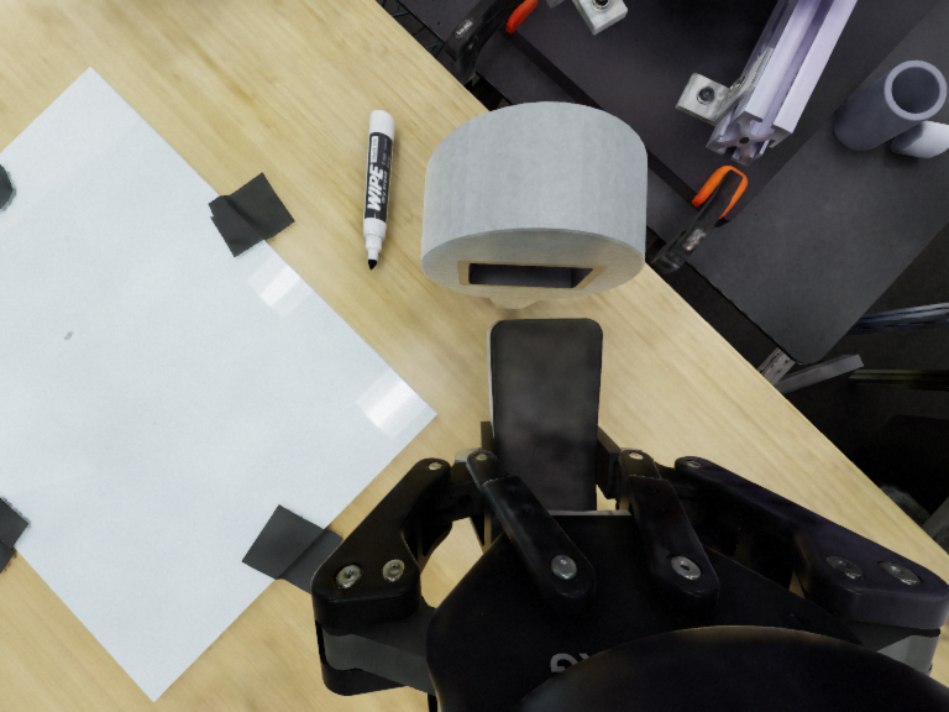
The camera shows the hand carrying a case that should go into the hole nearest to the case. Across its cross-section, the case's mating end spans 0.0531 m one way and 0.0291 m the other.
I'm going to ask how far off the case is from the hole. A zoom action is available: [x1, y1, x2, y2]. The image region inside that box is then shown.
[350, 240, 720, 610]
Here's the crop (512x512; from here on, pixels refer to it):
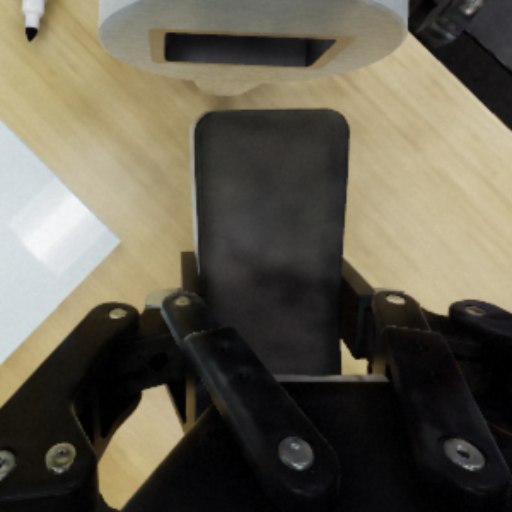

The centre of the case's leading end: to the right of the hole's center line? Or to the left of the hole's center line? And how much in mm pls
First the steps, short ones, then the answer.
Leading end at [264, 108], hole at [243, 51]
Gap along the axis ≈ 20.4 mm
Pushed straight in, it lands at [266, 51]
Its miss has a component of 23.2 px right
Scale that way ≈ 2.81 px/mm
Offset = 23.2 / 2.81 = 8.3 mm
Answer: 8.3 mm right

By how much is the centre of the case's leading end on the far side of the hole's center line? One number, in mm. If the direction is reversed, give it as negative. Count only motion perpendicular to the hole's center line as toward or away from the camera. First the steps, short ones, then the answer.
Leading end at [264, 108], hole at [243, 51]
Gap along the axis ≈ 20.4 mm
Pushed straight in, it lands at [266, 51]
Its miss has a component of 0.1 px to the near side
Scale that way ≈ 0.84 px/mm
Offset = 0.1 / 0.84 = 0.1 mm
Answer: -0.1

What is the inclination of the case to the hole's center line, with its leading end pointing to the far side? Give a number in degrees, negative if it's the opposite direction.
-8

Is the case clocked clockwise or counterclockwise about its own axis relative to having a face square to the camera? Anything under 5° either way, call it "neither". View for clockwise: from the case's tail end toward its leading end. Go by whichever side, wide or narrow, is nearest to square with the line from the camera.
Clockwise

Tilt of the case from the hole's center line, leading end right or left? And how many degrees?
2° left

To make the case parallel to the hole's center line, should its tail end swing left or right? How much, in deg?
2° left
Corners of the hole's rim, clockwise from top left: [161, 32], [341, 39], [308, 67], [165, 61]
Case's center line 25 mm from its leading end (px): [263, 177]
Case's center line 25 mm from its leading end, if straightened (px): [261, 177]
